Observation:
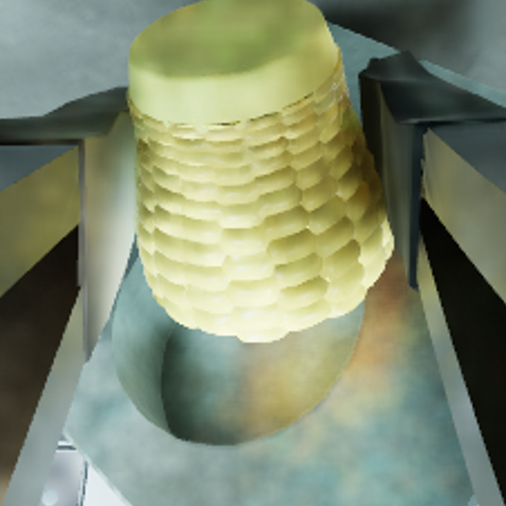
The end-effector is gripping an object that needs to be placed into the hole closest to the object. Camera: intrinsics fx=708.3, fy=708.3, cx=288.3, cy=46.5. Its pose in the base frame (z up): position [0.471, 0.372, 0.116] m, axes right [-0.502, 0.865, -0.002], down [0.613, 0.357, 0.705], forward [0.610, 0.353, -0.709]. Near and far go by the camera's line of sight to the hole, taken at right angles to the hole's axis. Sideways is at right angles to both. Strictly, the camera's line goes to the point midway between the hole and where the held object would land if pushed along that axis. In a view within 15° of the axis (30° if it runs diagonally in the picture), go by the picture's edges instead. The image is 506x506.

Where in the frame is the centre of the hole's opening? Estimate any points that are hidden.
[235, 302]

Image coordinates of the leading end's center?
[270, 245]

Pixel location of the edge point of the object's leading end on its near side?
[329, 328]

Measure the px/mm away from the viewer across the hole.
5.7

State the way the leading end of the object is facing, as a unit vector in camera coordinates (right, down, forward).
[0.15, 0.89, 0.44]

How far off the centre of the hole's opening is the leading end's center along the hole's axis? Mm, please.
6.1 mm

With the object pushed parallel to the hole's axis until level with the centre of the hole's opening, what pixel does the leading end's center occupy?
[279, 264]

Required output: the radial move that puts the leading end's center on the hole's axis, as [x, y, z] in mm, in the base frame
[4.8, -5.2, 5.7]

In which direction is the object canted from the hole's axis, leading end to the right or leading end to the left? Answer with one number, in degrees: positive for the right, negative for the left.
-12

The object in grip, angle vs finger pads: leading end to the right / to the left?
right

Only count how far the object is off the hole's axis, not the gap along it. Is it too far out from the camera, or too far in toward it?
Too far out from the camera, 1.8 mm.

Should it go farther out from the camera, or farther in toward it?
Farther in toward the camera, 1.8 mm.

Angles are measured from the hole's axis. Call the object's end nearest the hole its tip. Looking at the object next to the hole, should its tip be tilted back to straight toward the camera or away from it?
Its tip should be tilted back away from the camera.

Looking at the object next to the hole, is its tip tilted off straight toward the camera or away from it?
Its tip is tilted off toward the camera.

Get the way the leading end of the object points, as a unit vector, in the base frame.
[0.74, 0.60, 0.32]

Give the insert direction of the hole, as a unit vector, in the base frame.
[0.73, 0.68, 0.00]
